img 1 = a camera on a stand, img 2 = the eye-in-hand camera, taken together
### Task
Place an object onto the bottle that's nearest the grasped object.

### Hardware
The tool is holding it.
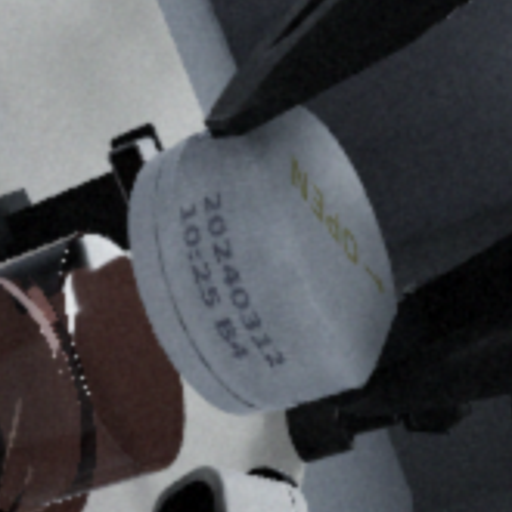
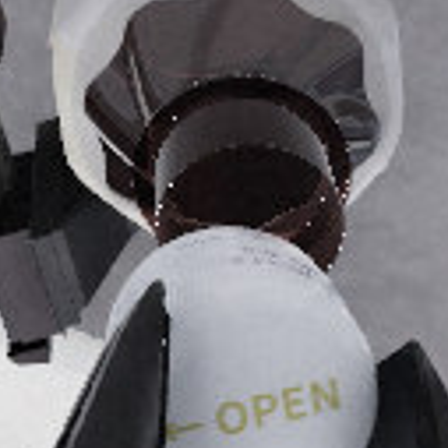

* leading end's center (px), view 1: (214, 281)
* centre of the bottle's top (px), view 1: (131, 347)
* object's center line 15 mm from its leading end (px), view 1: (339, 237)
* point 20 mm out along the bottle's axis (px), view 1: (324, 280)
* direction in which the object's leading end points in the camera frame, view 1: [-0.84, 0.29, 0.47]
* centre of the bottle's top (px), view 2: (249, 229)
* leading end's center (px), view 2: (224, 340)
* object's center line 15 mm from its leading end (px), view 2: (249, 409)
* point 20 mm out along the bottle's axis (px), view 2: (267, 334)
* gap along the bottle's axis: 7.0 mm
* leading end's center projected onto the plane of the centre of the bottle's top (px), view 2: (220, 304)
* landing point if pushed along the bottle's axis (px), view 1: (157, 301)
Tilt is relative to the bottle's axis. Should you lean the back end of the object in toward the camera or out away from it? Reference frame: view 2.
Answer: away
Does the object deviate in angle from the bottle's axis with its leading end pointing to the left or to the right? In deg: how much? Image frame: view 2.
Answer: left, 8 deg
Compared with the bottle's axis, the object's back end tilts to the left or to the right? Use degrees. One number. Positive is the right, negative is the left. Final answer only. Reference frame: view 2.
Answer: +8
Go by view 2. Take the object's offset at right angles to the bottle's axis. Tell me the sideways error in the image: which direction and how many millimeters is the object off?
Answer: Left, 5.1 mm
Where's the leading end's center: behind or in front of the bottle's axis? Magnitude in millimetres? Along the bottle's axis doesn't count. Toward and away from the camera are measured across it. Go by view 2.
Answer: behind, 10.8 mm
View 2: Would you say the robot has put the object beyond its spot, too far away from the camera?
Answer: Yes
